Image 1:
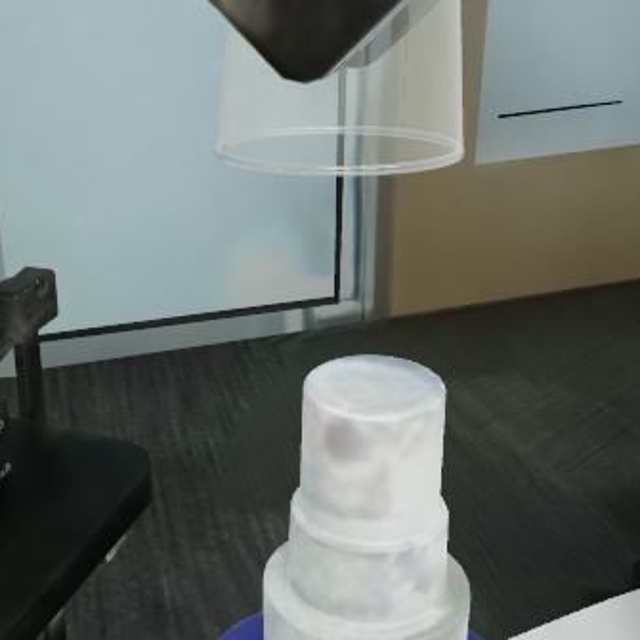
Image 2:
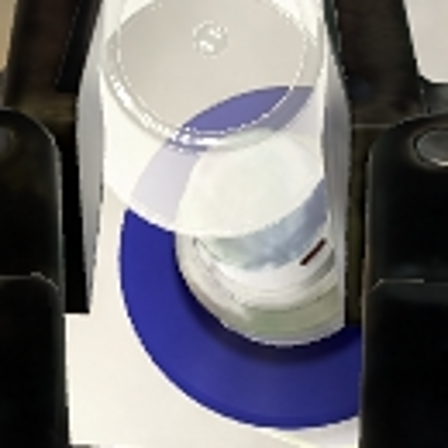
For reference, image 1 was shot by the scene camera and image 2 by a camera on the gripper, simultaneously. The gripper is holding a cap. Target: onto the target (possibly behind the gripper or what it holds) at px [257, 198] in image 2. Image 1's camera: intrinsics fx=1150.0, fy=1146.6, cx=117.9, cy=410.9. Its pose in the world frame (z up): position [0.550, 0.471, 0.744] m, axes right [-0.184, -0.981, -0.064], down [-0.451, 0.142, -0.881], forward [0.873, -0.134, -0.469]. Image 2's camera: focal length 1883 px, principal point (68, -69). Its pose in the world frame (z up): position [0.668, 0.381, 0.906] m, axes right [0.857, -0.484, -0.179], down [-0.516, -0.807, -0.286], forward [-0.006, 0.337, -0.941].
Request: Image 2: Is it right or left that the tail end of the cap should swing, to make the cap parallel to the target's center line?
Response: left
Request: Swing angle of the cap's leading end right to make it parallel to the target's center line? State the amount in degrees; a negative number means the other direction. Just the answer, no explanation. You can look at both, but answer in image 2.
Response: +6
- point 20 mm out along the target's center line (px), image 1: (381, 230)
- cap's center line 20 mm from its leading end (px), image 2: (211, 69)
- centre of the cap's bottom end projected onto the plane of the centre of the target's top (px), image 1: (330, 387)
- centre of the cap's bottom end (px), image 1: (336, 152)
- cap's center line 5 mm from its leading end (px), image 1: (338, 107)
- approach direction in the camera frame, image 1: [0.06, 0.88, 0.47]
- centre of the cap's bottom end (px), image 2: (211, 110)
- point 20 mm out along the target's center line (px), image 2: (241, 171)
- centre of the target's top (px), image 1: (374, 383)
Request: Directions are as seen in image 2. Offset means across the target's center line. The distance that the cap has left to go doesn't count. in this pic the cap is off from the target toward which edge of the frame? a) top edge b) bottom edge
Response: a
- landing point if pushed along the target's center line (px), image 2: (237, 157)
